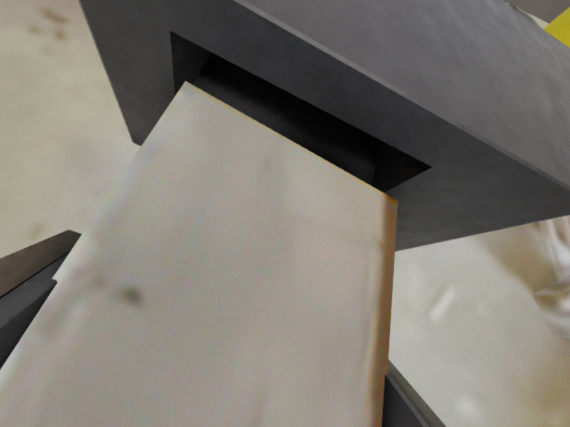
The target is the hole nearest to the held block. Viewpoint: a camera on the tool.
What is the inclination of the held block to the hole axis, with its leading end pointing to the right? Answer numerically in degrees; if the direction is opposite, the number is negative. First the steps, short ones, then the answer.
Leading end at [283, 171]
50 mm back along its center line: [228, 342]
If it were straight, that would be at [221, 339]
The difference has a component of 7.5 px to the right
At about 4.21 px/mm, that's 7.5 / 4.21 = 1.8 mm
Its rear end leans asin(1.8 / 50) = 2° that way, so its leading end points to the left
Final answer: -2

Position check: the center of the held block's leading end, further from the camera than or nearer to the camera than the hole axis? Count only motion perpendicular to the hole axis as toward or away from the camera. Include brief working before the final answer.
Leading end at [283, 171], hole at [293, 137]
Gap along the axis ≈ 4.7 mm
Pushed straight in, it lands at [287, 159]
Its miss has a component of 22.8 px further from the camera
Scale that way ≈ 1.86 px/mm
Offset = 22.8 / 1.86 = 12.3 mm
Final answer: Further

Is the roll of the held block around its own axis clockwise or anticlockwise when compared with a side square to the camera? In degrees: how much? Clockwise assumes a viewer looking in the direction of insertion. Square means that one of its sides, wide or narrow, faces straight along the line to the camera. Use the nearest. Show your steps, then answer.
Across its leading end, its midline runs from [178, 116] to [367, 215]
Square to the camera, that would run from [178, 137] to [383, 204]
So it's rolled about 16° clockwise
Final answer: Clockwise, 16 deg

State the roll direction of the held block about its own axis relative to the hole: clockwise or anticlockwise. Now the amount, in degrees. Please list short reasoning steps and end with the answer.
Across its leading end, its midline runs from [178, 116] to [367, 215]
Matched to the hole, that would run from [177, 124] to [374, 211]
So it's rolled about 6° clockwise
Final answer: Clockwise, 6 deg

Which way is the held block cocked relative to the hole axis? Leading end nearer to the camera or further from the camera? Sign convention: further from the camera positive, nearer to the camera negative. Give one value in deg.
7

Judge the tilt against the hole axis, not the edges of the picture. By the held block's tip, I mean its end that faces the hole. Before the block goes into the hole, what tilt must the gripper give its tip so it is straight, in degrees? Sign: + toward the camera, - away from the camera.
+7°
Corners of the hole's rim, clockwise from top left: [169, 30], [432, 167], [367, 201], [176, 111]
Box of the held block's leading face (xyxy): [172, 80, 397, 226]
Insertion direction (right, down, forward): [0.30, -0.87, 0.38]
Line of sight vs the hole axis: 54 deg
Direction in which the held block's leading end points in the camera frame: [0.24, -0.84, 0.49]
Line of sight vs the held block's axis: 55 deg
